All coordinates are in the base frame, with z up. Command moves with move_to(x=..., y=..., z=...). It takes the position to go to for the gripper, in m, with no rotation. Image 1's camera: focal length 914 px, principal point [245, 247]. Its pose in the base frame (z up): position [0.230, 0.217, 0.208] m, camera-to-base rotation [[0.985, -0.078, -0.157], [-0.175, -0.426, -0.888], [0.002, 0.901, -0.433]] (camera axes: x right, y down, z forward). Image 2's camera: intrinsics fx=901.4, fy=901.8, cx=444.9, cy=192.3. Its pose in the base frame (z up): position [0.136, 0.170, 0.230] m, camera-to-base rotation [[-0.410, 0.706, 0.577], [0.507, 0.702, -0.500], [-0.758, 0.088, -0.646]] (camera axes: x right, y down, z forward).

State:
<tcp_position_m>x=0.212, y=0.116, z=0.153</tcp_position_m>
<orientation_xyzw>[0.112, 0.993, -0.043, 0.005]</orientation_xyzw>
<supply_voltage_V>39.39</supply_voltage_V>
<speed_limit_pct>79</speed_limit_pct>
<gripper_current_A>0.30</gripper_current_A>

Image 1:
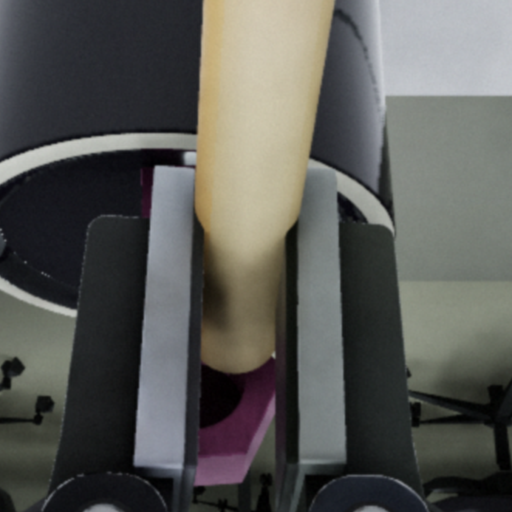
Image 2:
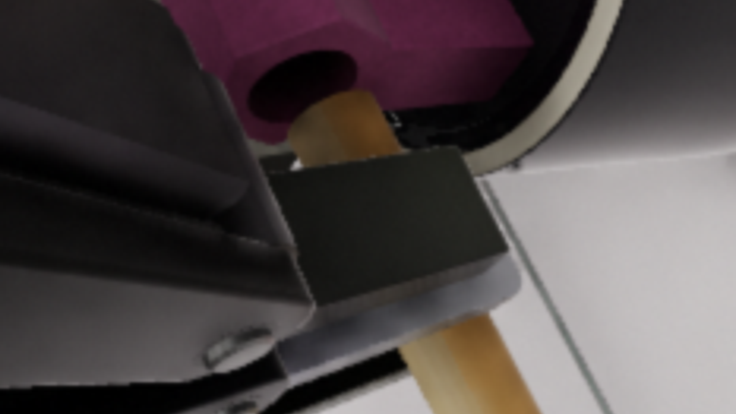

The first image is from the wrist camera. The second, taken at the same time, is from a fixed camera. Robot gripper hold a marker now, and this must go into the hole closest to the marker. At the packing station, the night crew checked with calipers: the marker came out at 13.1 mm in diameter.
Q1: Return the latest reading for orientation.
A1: [0.112, 0.993, -0.043, 0.005]
